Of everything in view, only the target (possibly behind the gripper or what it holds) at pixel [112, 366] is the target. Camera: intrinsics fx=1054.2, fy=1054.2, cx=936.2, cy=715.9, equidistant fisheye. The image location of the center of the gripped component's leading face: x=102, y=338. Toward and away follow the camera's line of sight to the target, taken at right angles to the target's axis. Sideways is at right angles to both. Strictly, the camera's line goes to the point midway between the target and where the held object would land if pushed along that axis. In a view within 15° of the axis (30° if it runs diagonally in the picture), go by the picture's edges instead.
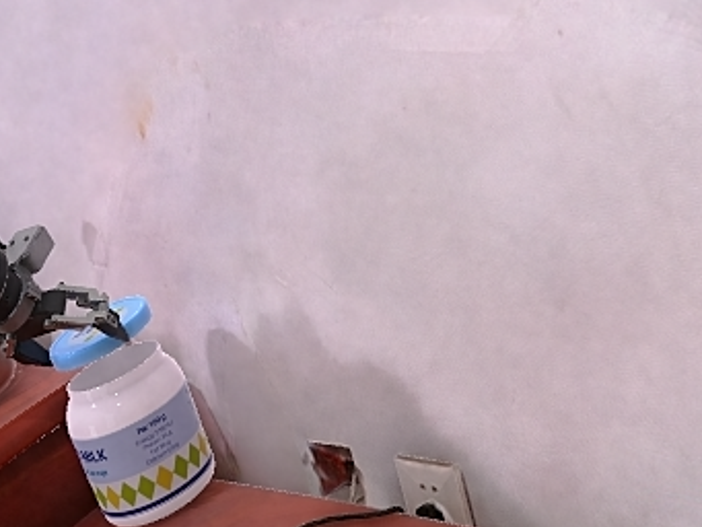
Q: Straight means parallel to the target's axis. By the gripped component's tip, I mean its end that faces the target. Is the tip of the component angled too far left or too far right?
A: Too far right
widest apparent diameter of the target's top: 103 px
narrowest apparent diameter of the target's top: 26 px
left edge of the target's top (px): x=66, y=389
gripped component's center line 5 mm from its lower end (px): x=101, y=334
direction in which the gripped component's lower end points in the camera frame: [-0.01, 0.66, 0.75]
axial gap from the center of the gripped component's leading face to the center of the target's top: 31.8 mm
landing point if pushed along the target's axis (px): x=112, y=366
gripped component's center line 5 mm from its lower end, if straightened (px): x=101, y=334
